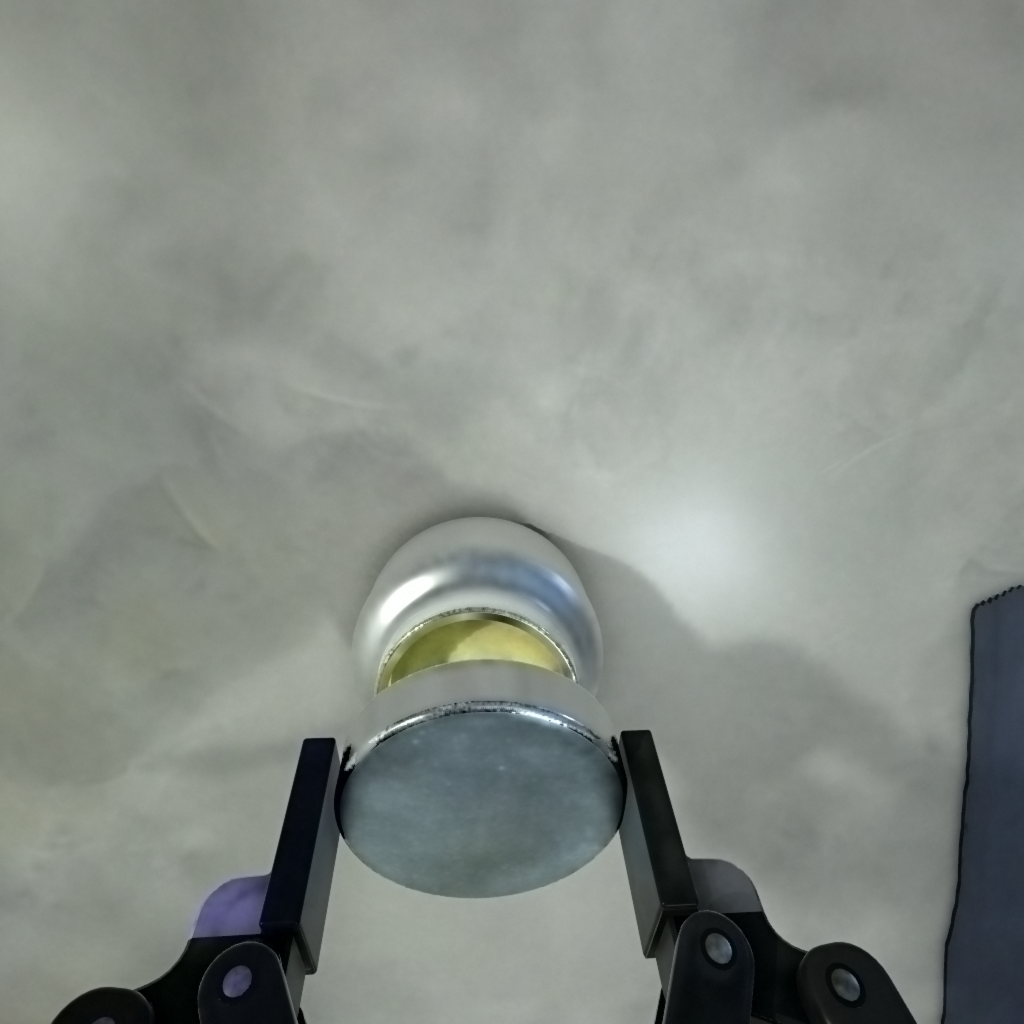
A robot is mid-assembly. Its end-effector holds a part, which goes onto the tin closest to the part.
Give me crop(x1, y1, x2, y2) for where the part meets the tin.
crop(200, 410, 790, 1000)
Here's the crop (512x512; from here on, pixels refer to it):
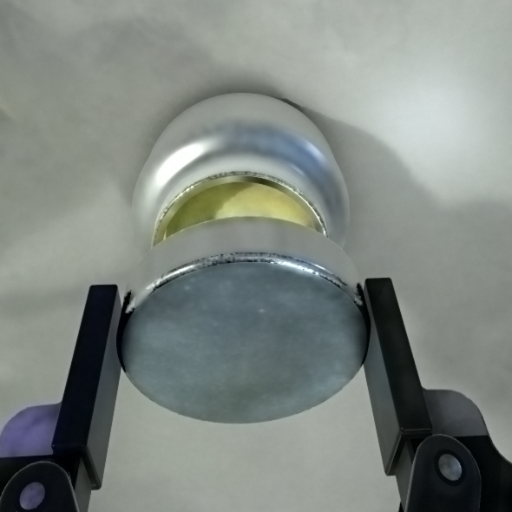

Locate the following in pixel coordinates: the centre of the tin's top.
(240, 255)

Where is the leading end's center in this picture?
(244, 306)

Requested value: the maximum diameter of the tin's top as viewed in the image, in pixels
181

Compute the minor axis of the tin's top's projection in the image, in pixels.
160

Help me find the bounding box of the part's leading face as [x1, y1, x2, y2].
[124, 214, 362, 380]

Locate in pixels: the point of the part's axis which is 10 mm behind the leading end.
(245, 338)

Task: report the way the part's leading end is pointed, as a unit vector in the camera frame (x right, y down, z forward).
[-0.06, -0.47, 0.88]

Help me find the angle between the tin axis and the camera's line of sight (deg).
31.2

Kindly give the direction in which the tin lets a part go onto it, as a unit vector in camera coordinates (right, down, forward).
[-0.04, -0.24, 0.97]

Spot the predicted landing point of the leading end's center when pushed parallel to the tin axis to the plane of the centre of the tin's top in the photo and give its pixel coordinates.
(245, 243)

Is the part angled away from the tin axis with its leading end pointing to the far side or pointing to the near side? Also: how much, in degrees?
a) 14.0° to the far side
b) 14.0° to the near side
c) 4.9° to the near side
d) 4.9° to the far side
b

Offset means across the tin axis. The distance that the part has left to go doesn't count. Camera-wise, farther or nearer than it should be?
Nearer

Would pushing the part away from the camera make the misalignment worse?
No

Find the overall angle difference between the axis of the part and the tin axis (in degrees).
14.1
